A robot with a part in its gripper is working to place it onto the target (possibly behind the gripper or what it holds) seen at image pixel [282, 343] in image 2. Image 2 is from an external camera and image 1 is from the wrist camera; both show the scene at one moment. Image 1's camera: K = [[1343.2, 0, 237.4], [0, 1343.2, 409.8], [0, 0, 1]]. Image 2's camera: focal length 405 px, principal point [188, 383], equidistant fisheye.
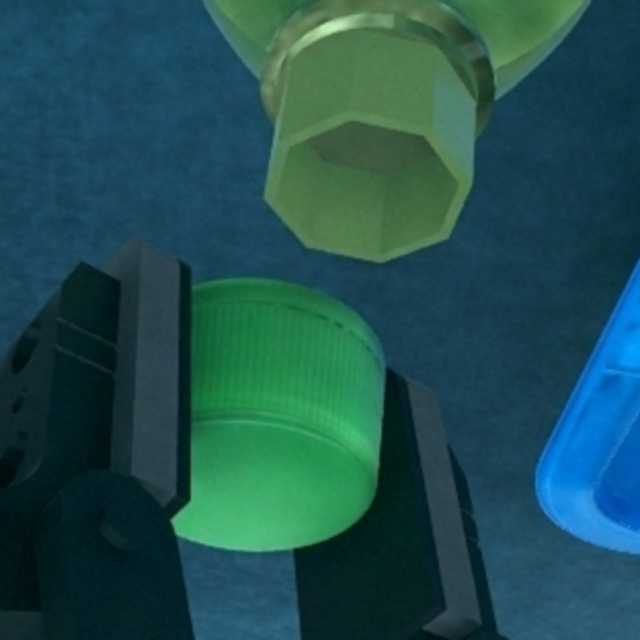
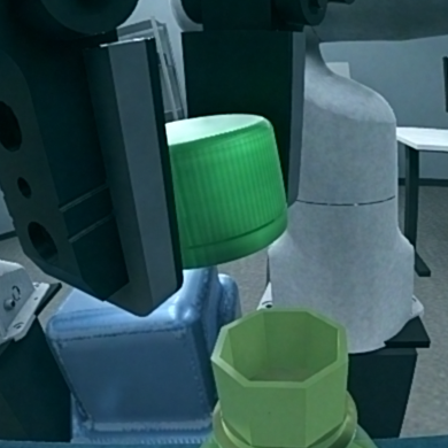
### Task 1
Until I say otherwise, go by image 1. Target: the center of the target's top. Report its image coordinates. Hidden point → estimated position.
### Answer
[368, 190]
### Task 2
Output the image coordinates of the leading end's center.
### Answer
[256, 361]
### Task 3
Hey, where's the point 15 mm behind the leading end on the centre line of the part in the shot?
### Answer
[247, 465]
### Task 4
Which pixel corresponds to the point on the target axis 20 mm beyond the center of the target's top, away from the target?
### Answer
[355, 316]
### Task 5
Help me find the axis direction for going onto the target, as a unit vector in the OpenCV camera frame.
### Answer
[0.13, -0.80, 0.58]
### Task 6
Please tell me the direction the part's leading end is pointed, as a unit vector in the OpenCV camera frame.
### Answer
[0.07, -0.81, 0.58]
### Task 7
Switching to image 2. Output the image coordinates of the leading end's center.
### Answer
[201, 229]
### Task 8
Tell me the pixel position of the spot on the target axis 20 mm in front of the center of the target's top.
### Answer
[272, 236]
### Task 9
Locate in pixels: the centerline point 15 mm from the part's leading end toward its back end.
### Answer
[184, 149]
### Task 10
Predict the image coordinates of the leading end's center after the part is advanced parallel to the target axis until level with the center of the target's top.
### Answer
[218, 316]
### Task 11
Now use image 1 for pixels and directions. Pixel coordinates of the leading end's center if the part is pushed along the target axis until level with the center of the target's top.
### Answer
[274, 247]
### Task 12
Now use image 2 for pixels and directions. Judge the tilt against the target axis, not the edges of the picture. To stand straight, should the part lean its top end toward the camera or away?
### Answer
away
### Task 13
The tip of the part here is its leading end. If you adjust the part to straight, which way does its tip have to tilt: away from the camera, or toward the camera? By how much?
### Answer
Toward the camera, 3 degrees
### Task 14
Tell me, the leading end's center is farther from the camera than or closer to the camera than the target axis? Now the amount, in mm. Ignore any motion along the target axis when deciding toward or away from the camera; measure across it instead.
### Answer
farther, 11.6 mm
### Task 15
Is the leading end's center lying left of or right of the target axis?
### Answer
left
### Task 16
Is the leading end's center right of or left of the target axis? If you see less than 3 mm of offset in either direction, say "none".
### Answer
left
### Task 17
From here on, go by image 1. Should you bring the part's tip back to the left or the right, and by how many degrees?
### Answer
The right, 4°
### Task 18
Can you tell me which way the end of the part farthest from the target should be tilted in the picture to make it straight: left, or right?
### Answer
Left
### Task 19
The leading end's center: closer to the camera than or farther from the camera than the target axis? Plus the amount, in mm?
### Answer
farther, 12.1 mm
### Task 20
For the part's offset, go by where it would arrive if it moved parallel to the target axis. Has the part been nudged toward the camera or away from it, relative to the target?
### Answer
Away from it
